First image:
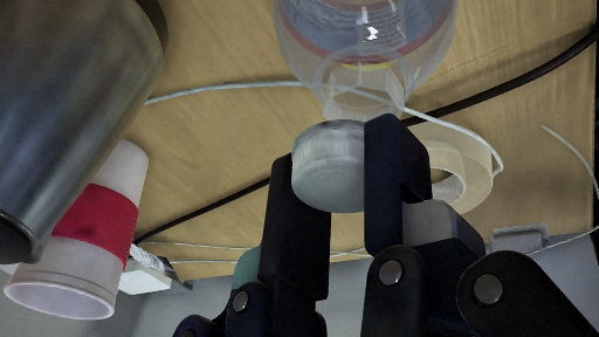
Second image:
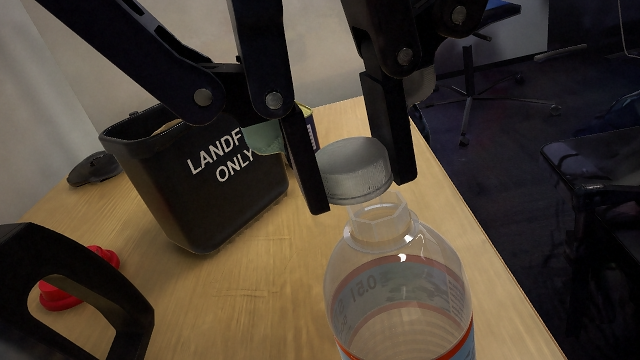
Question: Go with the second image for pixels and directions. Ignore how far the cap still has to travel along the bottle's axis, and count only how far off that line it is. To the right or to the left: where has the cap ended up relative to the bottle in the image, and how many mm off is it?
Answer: To the left, 5.9 mm

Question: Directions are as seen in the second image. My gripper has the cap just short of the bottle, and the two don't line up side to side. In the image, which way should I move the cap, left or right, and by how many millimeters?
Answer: Right, 5.9 mm

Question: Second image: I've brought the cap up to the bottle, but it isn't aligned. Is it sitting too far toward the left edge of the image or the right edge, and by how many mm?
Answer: The left edge, 5.9 mm

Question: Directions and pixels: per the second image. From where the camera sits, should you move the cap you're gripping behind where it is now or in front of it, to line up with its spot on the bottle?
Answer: Behind
